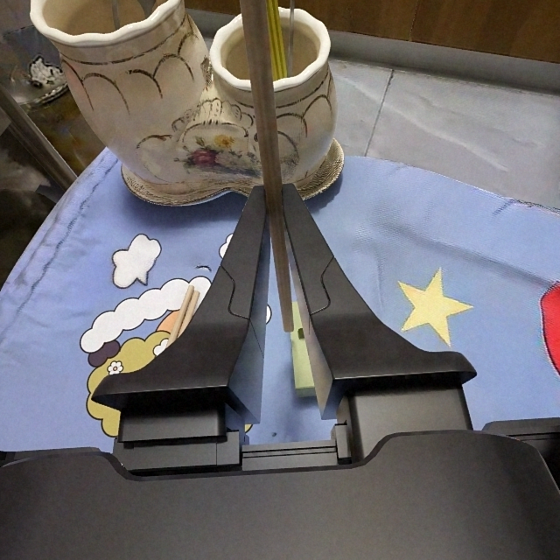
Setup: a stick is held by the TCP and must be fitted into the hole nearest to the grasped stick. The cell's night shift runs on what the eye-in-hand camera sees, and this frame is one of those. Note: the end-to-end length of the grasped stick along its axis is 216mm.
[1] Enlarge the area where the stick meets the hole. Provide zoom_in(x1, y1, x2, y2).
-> zoom_in(230, 290, 330, 390)
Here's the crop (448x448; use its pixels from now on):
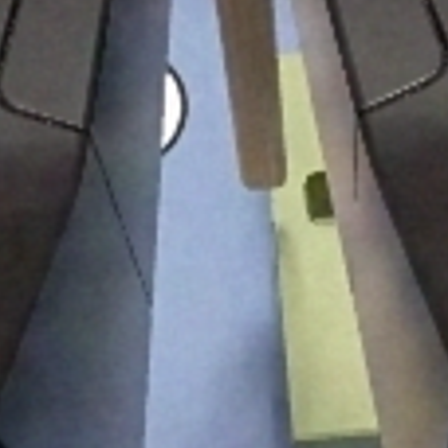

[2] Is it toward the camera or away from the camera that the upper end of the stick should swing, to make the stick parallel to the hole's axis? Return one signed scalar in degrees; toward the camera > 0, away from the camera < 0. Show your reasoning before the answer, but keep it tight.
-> Leading end at (263,169)
30 mm back along its center line: (253,81)
If it were straight, that would be at (247,92)
The difference has a component of 9.5 px away from the camera
At about 7.79 px/mm, that's 9.5 / 7.79 = 1.2 mm
Its upper end leans asin(1.2 / 30) = 2° that way, so its leading end points toward the camera
Answer: 2

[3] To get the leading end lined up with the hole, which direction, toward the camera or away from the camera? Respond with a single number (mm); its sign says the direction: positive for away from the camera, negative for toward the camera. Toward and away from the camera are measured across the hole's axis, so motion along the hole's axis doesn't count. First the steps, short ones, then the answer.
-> Leading end at (263,169), hole at (333,196)
Gap along the axis ≈ 21.1 mm
Pushed straight in, it lands at (272,214)
Its miss has a component of 8.7 px toward the camera
Scale that way ≈ 6.61 px/mm
Offset = 8.7 / 6.61 = 1.3 mm
Answer: 1.3

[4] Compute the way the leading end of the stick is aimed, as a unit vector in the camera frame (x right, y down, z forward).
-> [0.06, 0.46, 0.89]

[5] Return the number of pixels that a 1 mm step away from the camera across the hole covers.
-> 6.6

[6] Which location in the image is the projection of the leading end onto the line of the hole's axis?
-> (329,150)
